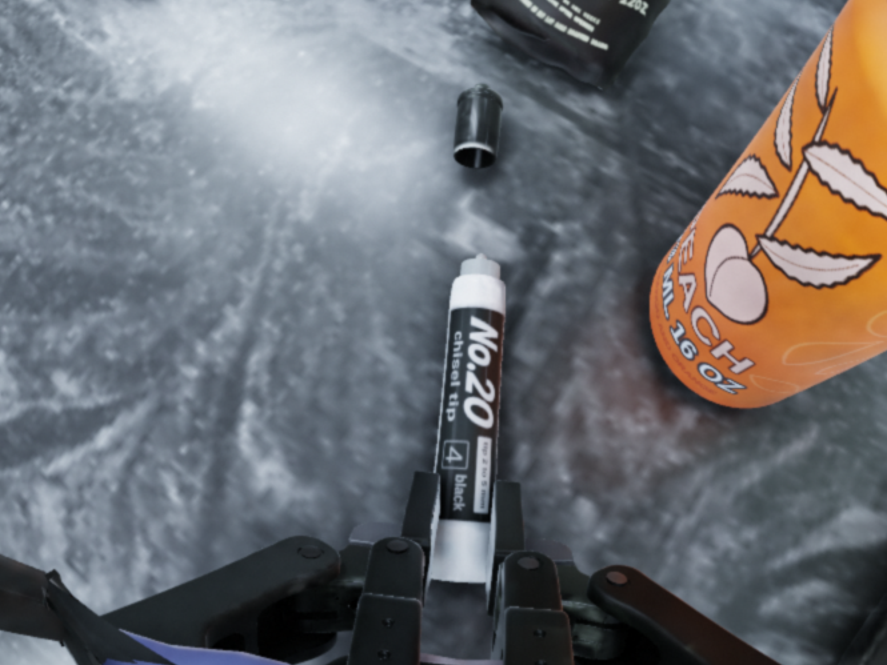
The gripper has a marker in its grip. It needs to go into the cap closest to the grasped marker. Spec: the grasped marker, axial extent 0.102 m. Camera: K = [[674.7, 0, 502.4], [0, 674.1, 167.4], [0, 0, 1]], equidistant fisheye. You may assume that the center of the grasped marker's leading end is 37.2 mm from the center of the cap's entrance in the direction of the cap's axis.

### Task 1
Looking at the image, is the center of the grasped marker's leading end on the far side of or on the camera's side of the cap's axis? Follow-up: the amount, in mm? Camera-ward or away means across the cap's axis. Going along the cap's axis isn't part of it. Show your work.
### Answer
Leading end at (481, 254), cap at (474, 158)
Gap along the axis ≈ 37.2 mm
Pushed straight in, it lands at (490, 156)
Its miss has a component of 3.3 px towards the camera
Scale that way ≈ 1.46 px/mm
Offset = 3.3 / 1.46 = 2.3 mm
So: camera's side, 2.3 mm
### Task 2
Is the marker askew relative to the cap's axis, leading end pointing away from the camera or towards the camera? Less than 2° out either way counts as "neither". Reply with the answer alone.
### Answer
neither
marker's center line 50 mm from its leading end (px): (470, 405)
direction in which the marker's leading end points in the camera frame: [0.06, -0.85, 0.52]
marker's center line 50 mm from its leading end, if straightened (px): (468, 406)
